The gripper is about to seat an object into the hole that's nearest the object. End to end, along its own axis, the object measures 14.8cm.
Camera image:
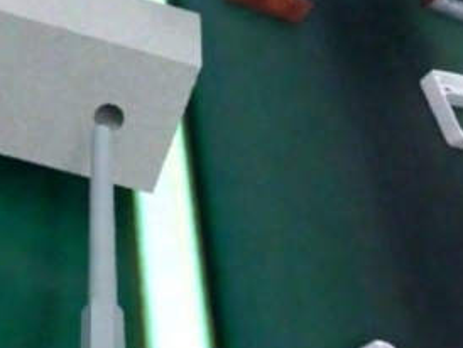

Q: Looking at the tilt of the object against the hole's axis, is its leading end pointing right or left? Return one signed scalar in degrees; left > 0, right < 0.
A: 5.9
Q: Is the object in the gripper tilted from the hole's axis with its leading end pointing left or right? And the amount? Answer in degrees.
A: Left, 5.9°
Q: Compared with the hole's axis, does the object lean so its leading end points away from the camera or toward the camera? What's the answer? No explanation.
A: Away
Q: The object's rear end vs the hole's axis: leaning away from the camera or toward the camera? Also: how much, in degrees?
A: Toward, 2.1°
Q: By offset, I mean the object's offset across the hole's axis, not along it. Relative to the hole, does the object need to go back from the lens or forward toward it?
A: Back from the lens, 9.0 mm.
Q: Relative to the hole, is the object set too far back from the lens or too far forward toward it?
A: Too far forward toward the lens, 9.0 mm.
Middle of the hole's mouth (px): [109, 117]
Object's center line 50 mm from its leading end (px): [101, 218]
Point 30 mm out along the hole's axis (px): [101, 157]
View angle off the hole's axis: 27.8°
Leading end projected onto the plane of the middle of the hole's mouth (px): [109, 95]
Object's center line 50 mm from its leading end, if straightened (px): [83, 220]
